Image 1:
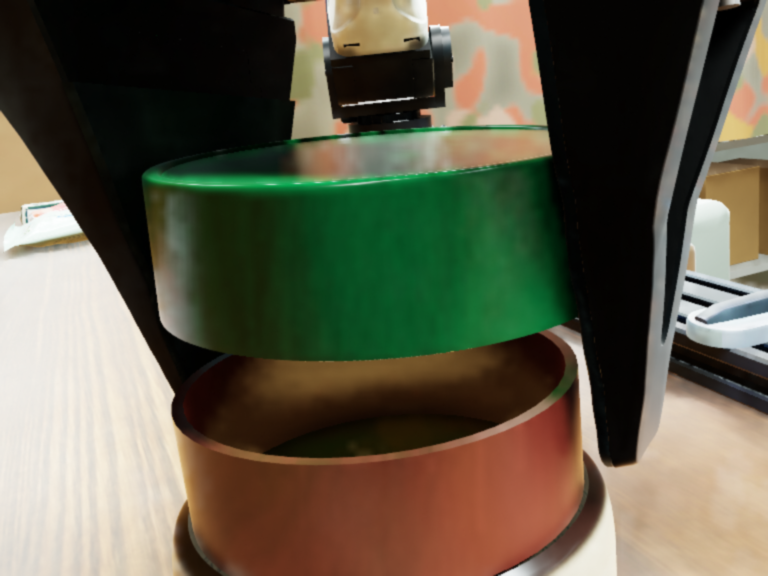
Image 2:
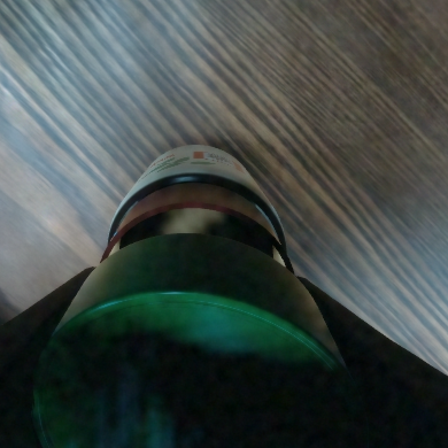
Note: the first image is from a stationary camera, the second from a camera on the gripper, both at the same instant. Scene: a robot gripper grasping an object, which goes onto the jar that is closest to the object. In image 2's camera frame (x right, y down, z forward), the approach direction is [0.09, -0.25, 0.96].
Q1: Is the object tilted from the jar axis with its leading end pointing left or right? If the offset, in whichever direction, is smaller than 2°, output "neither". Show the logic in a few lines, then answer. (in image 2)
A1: Leading end at (192, 348)
20 mm back along its center line: (187, 433)
If it were straight, that would be at (190, 433)
The difference has a component of 2.7 px left
At about 5.09 px/mm, that's 2.7 / 5.09 = 0.5 mm
Its rear end leans asin(0.5 / 20) = 1° that way, so its leading end points right
Answer: neither
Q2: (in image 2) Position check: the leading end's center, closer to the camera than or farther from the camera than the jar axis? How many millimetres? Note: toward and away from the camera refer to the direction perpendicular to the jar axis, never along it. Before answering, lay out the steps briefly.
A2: Image 2: leading end at (192, 348), jar at (193, 296)
Image 1: leading end at (385, 283), jar at (373, 369)
Let g be the gap along the axis, d the offset away from image 2's camera, and s the offset to the right in image 2
s ≈ 0.1 mm
In image 2 it looks 12.7 mm out along the axis: 0.61 g + 0.79 d = 12.7
In image 1 it looks 12.7 mm out along the axis: 0.94 g + 0.31 d + 0.16 s = 12.7
Solving: g = 11.0 mm, d = 7.6 mm
Answer: 7.6 mm farther
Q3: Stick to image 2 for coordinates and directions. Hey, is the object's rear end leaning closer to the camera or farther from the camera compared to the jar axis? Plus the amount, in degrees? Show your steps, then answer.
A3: Leading end at (192, 348)
20 mm back along its center line: (187, 433)
If it were straight, that would be at (190, 433)
The difference has a component of 0.7 px farther from the camera
At about 3.73 px/mm, that's 0.7 / 3.73 = 0.2 mm
Its rear end leans asin(0.2 / 20) = 1° that way, so its leading end points closer to the camera
Answer: 1° farther
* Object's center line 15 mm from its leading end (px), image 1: (377, 185)
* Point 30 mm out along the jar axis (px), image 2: (190, 398)
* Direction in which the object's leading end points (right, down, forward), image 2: [0.12, -0.26, 0.96]
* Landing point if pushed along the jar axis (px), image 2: (193, 317)
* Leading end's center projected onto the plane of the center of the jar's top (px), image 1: (393, 352)
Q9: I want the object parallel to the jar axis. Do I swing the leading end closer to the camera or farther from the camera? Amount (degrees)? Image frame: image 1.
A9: 0°
